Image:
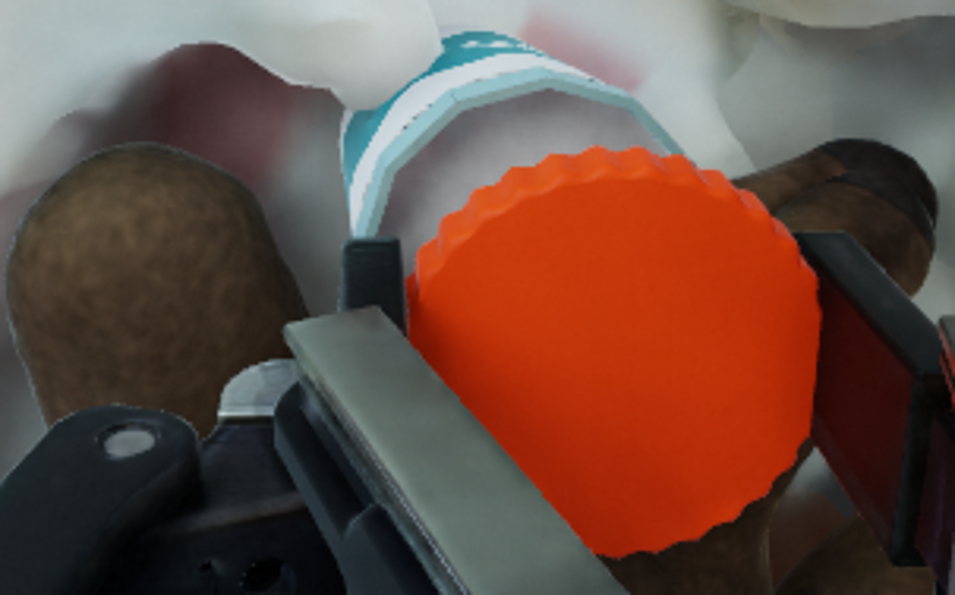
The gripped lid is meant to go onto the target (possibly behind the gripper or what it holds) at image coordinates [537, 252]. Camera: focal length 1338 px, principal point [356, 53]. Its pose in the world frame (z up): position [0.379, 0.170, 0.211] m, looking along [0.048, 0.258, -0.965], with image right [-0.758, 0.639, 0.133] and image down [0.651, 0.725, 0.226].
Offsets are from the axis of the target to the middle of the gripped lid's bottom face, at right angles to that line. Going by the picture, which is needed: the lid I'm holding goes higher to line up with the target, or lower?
higher
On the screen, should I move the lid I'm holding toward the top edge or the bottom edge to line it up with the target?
top
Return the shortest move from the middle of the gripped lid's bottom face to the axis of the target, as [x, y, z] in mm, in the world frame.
[-1.0, -10.1, 0.0]
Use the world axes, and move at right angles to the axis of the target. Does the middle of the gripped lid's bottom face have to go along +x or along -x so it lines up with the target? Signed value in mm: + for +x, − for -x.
-1.0
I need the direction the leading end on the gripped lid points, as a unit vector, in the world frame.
[-0.13, 0.04, -0.99]
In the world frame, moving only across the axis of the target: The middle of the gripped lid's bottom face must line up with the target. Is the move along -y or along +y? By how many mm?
-y, 10.1 mm
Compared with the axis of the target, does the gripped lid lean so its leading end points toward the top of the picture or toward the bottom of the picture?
Up
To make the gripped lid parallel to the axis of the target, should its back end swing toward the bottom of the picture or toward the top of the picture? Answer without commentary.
Up
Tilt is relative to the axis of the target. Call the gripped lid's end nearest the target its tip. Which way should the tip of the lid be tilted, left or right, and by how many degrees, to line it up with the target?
Left, 7 degrees
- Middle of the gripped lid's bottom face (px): [601, 341]
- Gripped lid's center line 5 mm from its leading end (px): [608, 362]
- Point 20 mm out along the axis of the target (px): [584, 318]
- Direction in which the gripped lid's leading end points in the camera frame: [-0.01, -0.28, 0.96]
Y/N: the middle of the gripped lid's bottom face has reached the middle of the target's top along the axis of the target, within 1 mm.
No
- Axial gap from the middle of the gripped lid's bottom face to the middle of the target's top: 9.1 mm
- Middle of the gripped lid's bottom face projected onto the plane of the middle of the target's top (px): [579, 311]
